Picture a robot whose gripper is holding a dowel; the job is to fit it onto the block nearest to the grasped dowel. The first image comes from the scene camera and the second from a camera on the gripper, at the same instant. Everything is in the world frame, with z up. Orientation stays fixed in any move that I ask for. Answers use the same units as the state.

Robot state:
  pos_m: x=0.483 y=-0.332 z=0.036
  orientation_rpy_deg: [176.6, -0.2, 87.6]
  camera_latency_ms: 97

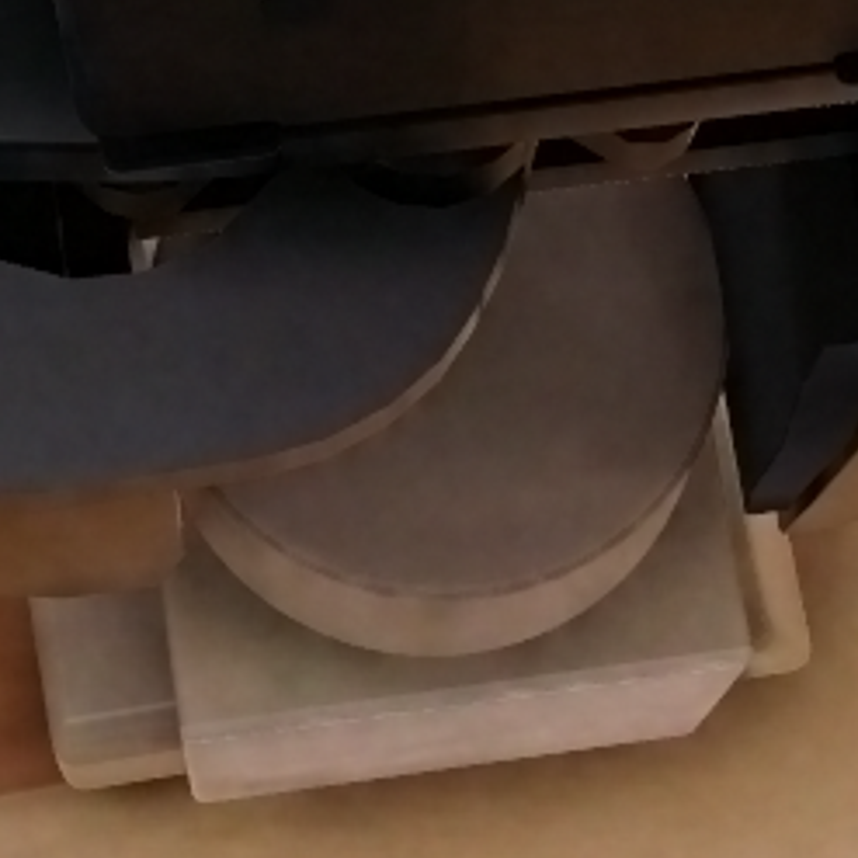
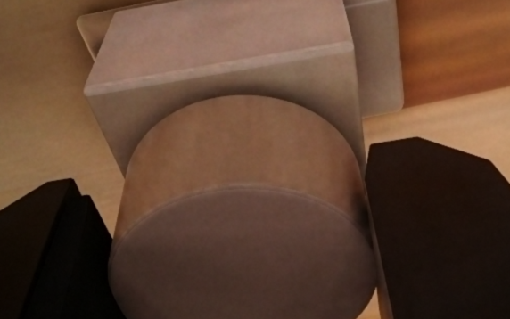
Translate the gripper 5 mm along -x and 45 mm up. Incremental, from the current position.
x=-0.005 y=0.000 z=0.045
